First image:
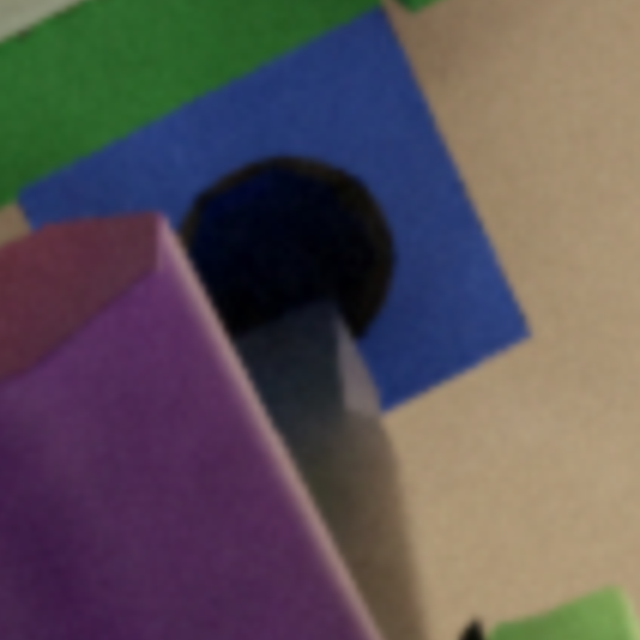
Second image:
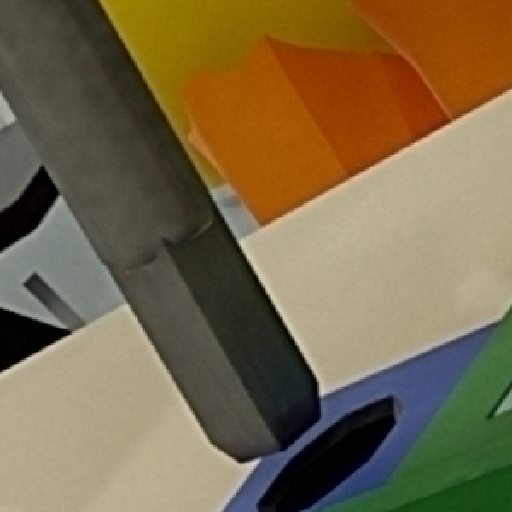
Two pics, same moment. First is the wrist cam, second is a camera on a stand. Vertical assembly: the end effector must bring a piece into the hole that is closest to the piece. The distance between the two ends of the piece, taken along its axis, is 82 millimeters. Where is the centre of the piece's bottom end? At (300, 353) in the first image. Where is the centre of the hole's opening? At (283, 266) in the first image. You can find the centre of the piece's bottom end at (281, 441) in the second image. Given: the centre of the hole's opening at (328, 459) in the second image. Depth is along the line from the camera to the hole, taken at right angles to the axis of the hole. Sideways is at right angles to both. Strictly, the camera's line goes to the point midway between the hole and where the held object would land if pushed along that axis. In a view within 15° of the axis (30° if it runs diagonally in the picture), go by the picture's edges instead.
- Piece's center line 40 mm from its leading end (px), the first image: (326, 628)
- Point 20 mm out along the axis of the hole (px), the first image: (348, 372)
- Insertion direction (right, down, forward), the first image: [-0.25, -0.37, 0.89]
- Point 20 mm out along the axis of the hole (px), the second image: (182, 285)
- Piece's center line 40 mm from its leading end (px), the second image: (48, 43)
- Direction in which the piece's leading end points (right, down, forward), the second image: [0.50, 0.84, 0.23]
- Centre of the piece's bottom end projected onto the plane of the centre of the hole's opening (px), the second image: (299, 462)
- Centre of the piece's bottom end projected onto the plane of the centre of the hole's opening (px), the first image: (292, 340)

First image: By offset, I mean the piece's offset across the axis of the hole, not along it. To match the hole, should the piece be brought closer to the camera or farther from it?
Closer

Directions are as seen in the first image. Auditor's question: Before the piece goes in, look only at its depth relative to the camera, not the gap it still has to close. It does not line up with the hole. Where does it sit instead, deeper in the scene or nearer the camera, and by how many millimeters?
Deeper in the scene, 5 mm

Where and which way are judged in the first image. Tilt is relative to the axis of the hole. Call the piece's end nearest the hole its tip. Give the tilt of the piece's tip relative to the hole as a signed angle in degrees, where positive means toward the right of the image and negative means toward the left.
+9°

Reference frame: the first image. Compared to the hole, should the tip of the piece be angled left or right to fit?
Left.

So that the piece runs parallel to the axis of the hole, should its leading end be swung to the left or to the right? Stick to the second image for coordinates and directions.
Right

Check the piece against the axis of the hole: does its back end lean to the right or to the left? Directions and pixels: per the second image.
Right
